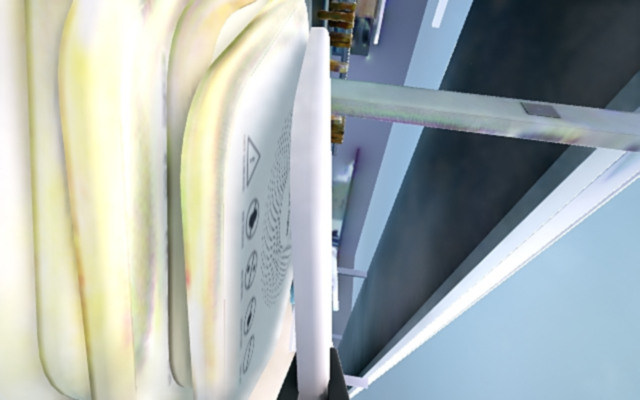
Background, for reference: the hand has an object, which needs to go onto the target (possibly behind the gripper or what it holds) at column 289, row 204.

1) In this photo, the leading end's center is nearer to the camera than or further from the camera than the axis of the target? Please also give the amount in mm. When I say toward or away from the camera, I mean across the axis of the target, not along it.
Hard to tell from this view: somewhere between 5 mm nearer and 14 mm further. I'd look again from closer, or from another side.
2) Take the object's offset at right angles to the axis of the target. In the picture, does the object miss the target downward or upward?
It misses downward in the picture.
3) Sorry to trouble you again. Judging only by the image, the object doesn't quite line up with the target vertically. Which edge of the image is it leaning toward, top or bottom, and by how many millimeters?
Bottom, 15 mm
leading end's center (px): [317, 229]
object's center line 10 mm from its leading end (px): [330, 229]
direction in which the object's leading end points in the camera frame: [-1.00, 0.01, 0.05]
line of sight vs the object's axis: 87 deg
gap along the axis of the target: 23 mm
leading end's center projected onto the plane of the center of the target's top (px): [287, 225]
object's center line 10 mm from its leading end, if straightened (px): [330, 231]
